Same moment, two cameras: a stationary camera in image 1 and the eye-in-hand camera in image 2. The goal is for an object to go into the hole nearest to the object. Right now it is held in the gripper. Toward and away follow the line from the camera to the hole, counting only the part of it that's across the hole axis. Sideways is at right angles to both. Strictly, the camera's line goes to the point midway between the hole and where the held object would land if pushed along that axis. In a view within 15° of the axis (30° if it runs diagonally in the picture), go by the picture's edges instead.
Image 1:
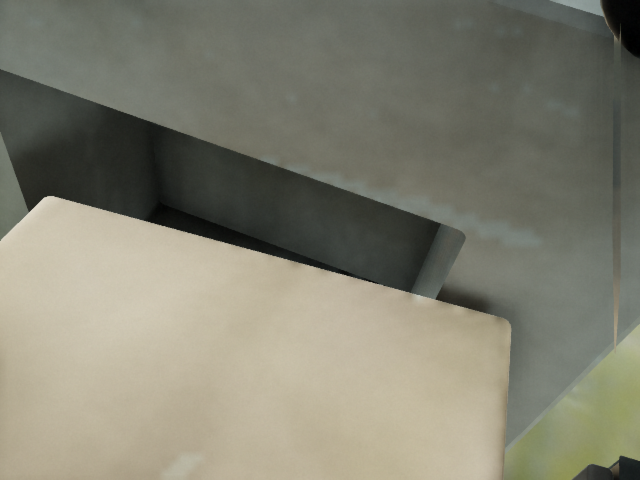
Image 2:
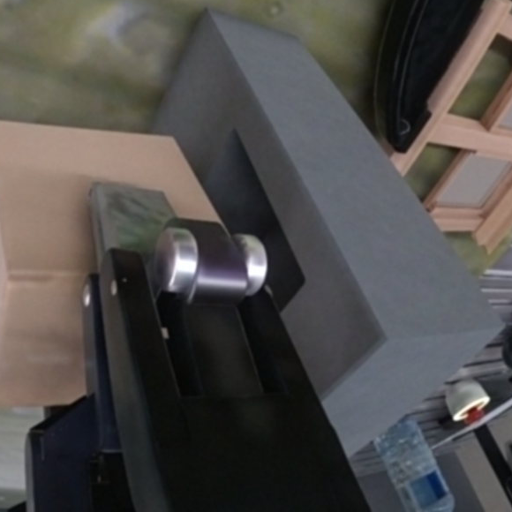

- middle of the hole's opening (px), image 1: (210, 291)
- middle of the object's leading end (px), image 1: (259, 386)
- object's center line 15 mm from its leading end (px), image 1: (223, 474)
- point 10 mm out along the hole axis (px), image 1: (179, 343)
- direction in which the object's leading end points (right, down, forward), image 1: [0.27, -0.64, 0.72]
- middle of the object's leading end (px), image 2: (175, 265)
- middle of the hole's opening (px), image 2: (218, 267)
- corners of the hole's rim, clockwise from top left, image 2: (234, 126), (306, 281), (200, 404), (161, 256)
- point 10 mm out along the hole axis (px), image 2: (188, 264)
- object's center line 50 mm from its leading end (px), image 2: (19, 266)
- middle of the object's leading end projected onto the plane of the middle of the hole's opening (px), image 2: (195, 267)
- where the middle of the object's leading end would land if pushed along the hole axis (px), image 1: (276, 349)
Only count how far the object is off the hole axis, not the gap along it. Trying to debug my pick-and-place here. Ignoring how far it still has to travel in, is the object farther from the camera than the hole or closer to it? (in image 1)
Farther
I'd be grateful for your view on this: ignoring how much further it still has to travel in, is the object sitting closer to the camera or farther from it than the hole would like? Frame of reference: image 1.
farther
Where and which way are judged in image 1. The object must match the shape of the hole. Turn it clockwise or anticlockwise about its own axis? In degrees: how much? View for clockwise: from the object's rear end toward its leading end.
clockwise, 4°
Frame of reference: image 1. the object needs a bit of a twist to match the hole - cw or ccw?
cw
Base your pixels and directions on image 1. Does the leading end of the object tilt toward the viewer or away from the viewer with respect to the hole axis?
away
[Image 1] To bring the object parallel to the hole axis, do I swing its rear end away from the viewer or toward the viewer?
away
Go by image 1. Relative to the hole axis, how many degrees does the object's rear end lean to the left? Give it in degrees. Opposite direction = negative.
-1
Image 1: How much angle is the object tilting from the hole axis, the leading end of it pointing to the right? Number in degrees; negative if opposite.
-1
